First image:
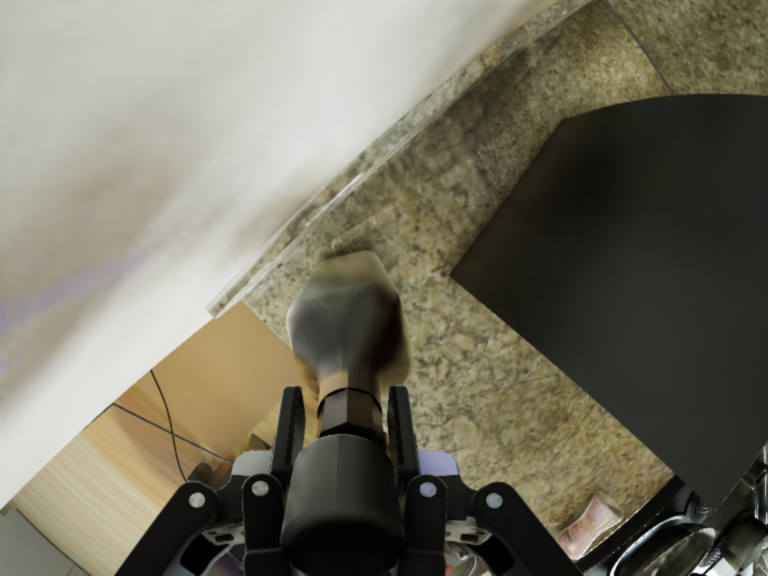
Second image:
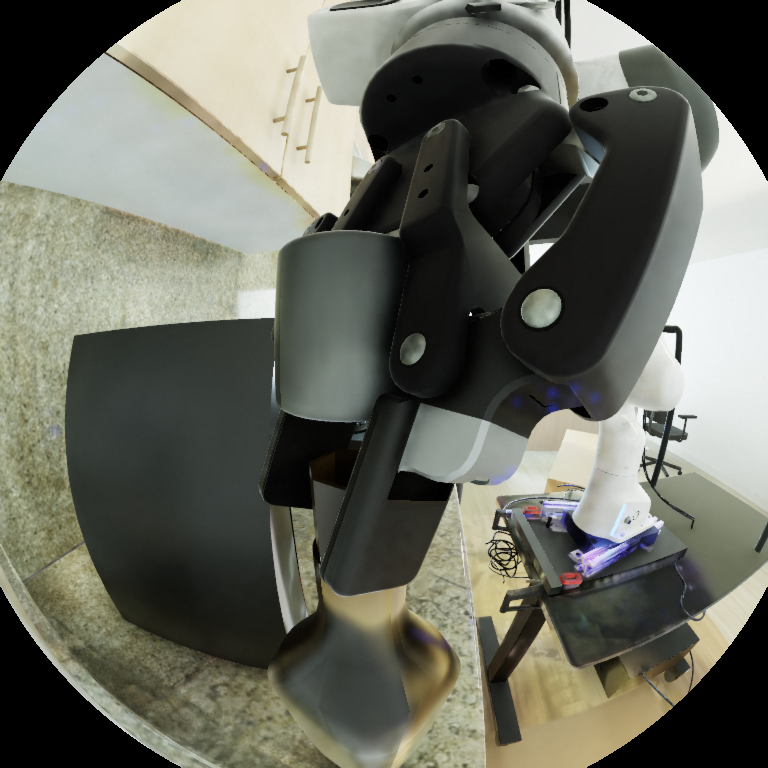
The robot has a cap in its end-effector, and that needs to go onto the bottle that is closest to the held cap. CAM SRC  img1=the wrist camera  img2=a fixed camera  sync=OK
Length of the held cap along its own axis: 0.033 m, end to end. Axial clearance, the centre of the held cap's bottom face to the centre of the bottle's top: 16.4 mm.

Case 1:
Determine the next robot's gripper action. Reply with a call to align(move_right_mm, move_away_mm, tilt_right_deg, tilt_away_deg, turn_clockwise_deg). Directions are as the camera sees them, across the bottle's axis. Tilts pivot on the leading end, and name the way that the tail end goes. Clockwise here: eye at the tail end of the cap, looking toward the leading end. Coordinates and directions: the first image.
align(1.8, 4.0, 0, 0, 0)
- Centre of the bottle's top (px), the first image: [349, 451]
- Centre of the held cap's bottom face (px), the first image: [343, 471]
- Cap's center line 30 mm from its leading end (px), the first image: [343, 544]
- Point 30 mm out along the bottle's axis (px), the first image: [349, 510]
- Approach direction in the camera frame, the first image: [-0.07, -0.20, 0.98]
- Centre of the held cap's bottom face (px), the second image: [347, 404]
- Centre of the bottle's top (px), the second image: [359, 466]
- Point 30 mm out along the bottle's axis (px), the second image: [359, 341]
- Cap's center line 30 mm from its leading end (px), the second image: [350, 265]
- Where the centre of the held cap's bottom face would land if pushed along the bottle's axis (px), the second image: [348, 472]
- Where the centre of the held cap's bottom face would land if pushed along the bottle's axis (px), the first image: [344, 442]
